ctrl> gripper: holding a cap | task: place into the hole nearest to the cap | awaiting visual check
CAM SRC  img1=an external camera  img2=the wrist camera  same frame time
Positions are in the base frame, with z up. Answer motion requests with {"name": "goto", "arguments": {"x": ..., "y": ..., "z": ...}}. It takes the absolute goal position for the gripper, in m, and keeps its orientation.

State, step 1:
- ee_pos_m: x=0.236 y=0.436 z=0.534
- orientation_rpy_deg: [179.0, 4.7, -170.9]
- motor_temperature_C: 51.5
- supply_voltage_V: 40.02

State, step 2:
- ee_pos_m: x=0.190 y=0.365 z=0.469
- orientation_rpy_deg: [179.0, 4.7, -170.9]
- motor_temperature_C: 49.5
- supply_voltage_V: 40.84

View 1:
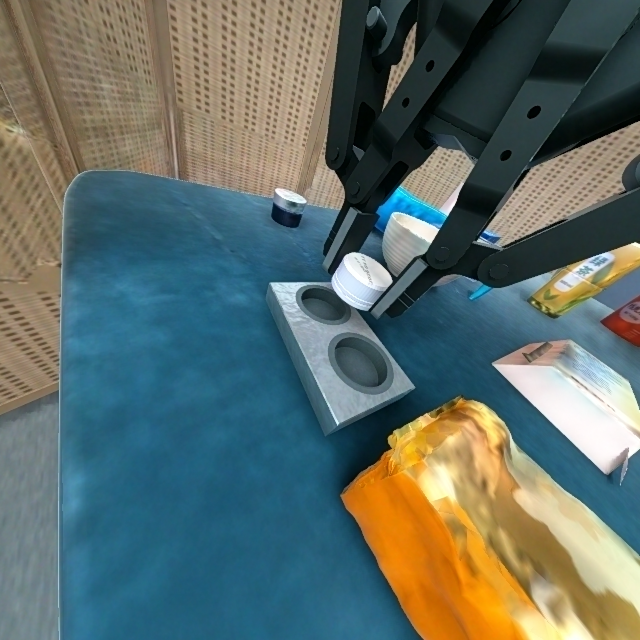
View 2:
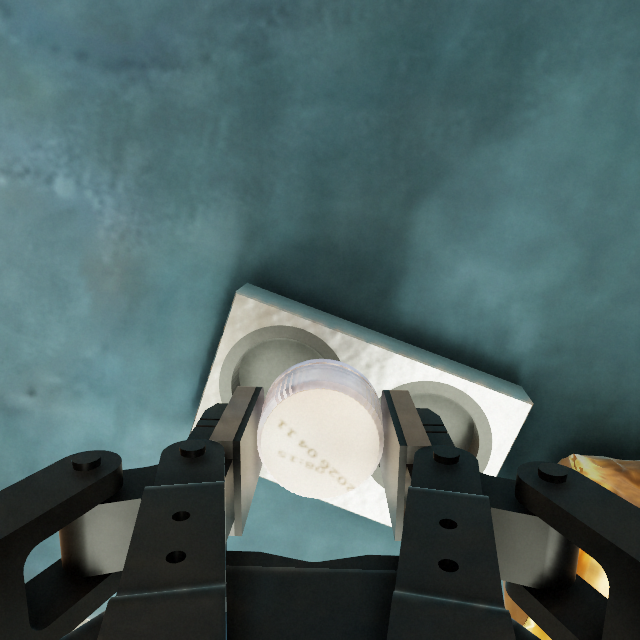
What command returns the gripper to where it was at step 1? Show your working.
Now at x=0.190 y=0.365 z=0.469
Move by x=0.046 y=0.071 z=0.065
x: 0.190 + 0.046 = 0.236
y: 0.365 + 0.071 = 0.436
z: 0.469 + 0.065 = 0.534
Answer: {"name": "goto", "arguments": {"x": 0.236, "y": 0.436, "z": 0.534}}

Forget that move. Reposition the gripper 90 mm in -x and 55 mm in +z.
{"name": "goto", "arguments": {"x": 0.100, "y": 0.365, "z": 0.524}}
